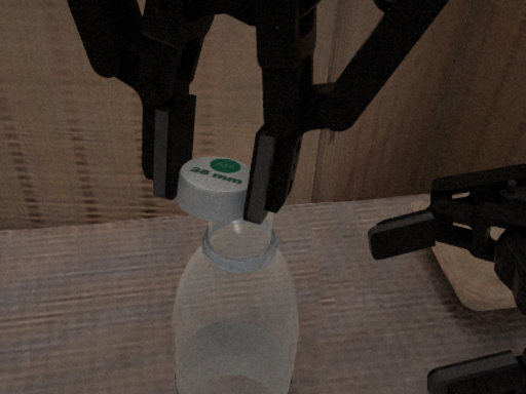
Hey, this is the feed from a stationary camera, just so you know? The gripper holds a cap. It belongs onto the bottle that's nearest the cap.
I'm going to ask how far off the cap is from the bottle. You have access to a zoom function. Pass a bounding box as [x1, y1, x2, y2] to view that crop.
[120, 150, 310, 340]
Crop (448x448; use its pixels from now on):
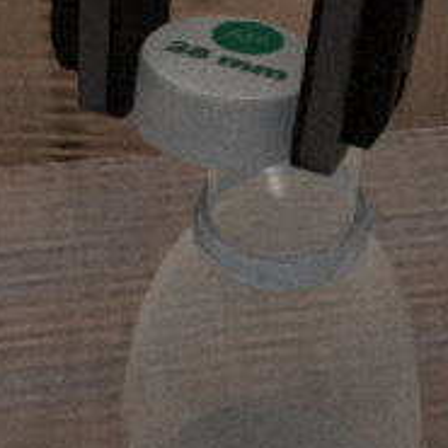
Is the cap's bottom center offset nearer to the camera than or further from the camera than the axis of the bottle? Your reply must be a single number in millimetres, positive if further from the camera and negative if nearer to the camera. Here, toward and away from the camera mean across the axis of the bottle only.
2
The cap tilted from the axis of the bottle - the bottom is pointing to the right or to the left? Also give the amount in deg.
Left, 5°
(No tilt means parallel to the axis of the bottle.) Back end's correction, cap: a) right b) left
b
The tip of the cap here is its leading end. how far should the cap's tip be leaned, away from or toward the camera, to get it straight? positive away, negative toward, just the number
+10°
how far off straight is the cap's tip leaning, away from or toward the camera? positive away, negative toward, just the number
-10°
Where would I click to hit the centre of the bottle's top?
[285, 152]
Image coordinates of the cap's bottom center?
[225, 122]
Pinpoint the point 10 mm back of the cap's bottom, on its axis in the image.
[230, 70]
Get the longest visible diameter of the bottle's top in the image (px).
152 px
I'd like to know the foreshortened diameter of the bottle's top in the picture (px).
102 px
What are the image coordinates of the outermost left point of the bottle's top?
[207, 151]
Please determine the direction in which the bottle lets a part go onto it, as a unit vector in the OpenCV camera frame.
[-0.05, 0.76, 0.65]
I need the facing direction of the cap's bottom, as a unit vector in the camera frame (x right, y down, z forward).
[-0.13, 0.86, 0.49]
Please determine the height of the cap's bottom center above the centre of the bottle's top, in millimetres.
5 mm
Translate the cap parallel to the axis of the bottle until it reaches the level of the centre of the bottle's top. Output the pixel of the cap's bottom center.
[225, 143]
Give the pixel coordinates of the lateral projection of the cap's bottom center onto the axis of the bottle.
[285, 131]
